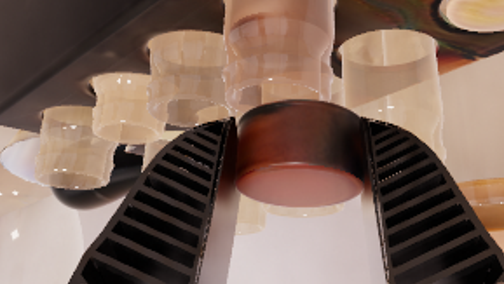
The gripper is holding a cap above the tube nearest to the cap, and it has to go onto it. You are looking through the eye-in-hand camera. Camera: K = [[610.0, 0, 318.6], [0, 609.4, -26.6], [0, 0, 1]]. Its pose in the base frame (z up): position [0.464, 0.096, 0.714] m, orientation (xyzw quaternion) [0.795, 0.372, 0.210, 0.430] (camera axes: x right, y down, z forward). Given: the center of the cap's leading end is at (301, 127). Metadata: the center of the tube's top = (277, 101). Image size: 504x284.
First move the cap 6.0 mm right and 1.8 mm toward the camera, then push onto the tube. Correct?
Not yet. That move goes the wrong way. Swing the cap's rear end 5 deg away from the camera, pivoting on its leading end. Shift the cap 6.0 mm left and 1.8 mm toward the camera. Then slide it straight on.
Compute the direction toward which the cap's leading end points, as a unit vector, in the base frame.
[0.08, -0.03, -1.00]
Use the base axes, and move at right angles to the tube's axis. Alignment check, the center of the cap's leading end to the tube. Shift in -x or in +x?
-x
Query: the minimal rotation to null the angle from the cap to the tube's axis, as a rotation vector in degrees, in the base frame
[2, 5, 0]
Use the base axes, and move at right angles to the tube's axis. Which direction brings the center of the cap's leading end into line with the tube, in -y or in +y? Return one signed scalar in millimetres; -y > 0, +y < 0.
3.2
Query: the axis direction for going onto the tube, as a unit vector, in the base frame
[0.00, 0.00, -1.00]
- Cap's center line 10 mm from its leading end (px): (300, 167)
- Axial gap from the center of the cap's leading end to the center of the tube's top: 5.7 mm
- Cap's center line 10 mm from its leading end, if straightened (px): (301, 168)
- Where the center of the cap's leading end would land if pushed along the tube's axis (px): (301, 104)
